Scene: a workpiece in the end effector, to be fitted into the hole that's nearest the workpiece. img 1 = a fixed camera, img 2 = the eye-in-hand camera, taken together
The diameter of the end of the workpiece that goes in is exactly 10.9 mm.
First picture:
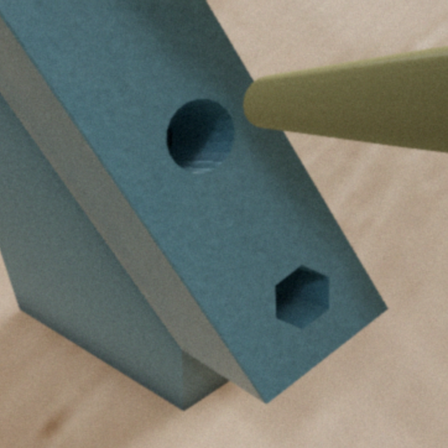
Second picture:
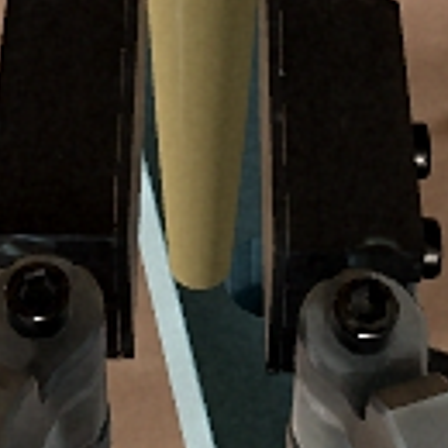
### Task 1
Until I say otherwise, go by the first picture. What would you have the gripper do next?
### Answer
Tilt the workpiece's rear end 4.0 degrees up in the image, pivoting on its leading end. Shift the workpiece 5 mm down in the image and 9 mm towards the camera. Then push it straight in.
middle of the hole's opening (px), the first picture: (200, 136)
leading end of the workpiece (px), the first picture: (266, 101)
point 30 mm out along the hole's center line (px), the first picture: (315, 130)
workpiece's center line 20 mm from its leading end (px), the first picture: (354, 100)
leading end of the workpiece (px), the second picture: (200, 262)
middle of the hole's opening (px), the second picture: (269, 275)
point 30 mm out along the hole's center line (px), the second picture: (273, 146)
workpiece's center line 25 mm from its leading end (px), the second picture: (201, 142)
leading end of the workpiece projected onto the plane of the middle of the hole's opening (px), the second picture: (200, 287)
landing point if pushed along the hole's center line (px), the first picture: (246, 104)
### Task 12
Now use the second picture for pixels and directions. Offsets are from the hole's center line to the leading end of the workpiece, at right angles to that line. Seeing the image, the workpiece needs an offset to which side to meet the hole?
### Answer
The right
